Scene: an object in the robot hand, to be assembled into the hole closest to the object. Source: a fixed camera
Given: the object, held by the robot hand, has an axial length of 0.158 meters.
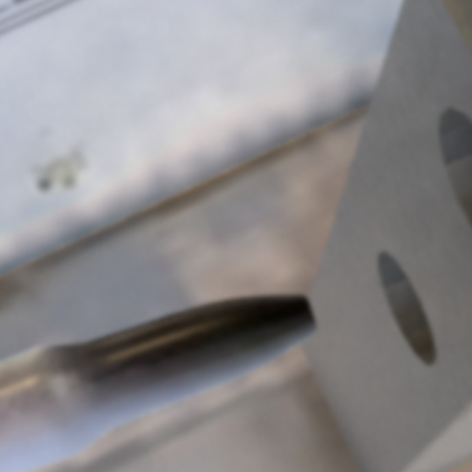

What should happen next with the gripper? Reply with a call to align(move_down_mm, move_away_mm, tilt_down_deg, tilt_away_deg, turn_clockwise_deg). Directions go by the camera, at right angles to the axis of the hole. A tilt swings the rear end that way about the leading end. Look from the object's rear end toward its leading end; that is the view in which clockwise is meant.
align(2.8, 2.6, 3, -4, 0)
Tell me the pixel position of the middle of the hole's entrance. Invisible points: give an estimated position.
(405, 308)
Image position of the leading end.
(313, 312)
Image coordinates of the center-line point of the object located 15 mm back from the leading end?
(153, 368)
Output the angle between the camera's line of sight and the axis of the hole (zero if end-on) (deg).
76
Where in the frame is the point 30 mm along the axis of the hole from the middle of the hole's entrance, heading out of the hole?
(99, 436)
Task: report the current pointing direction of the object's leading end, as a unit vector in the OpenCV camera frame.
[0.94, -0.33, -0.02]
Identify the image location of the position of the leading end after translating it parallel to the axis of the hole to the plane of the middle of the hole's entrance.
(399, 276)
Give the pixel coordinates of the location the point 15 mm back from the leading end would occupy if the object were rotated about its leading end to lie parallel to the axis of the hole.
(156, 377)
